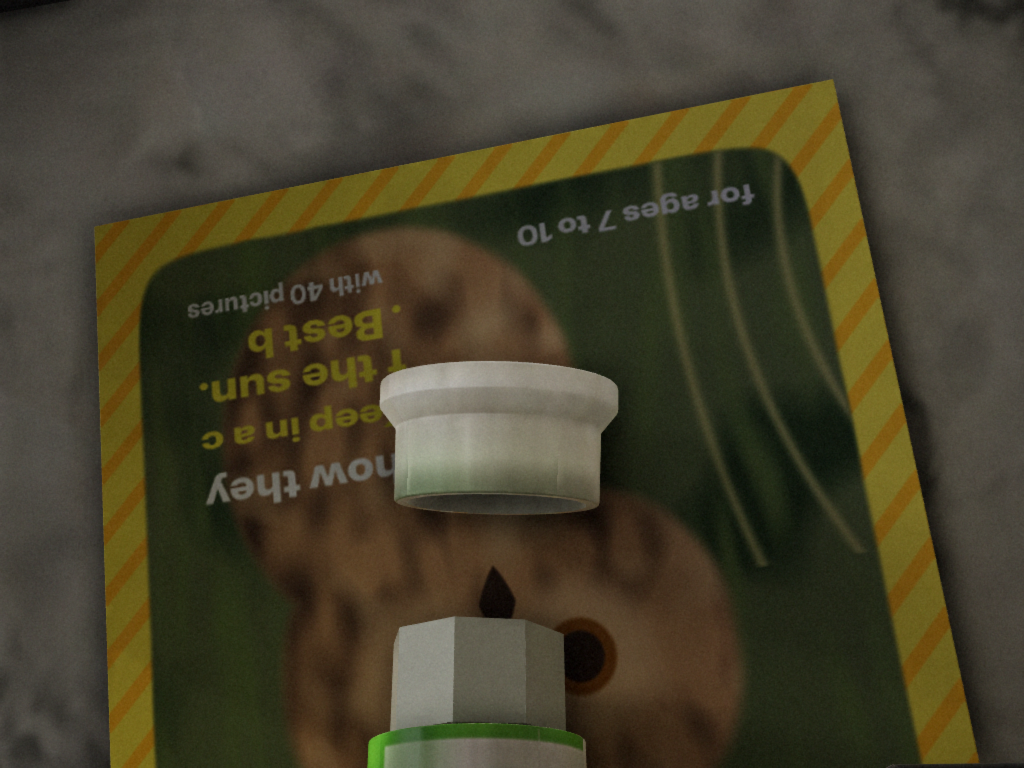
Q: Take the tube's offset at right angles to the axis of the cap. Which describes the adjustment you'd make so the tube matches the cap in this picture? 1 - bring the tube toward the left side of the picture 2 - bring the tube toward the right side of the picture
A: 2
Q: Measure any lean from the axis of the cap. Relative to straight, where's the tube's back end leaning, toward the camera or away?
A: It's leaning toward the camera.
